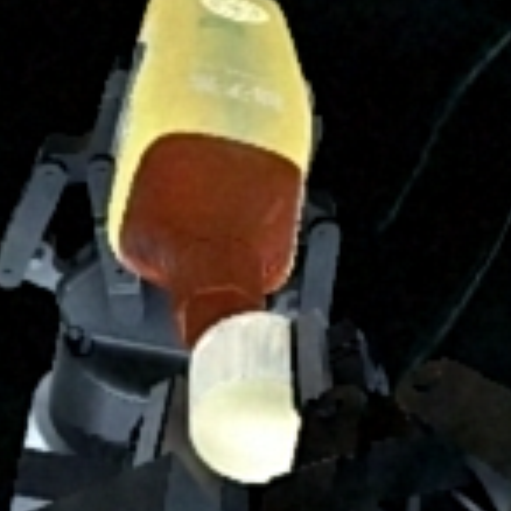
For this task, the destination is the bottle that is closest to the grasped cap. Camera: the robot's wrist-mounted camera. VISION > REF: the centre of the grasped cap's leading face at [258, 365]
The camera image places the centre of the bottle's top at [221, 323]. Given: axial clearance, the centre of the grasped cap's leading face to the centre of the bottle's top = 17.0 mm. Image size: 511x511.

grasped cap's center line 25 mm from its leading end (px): [260, 432]
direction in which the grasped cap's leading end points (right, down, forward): [-0.07, -0.40, 0.91]
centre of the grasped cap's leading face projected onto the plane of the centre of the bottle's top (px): [253, 320]
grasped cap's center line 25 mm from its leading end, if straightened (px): [268, 441]
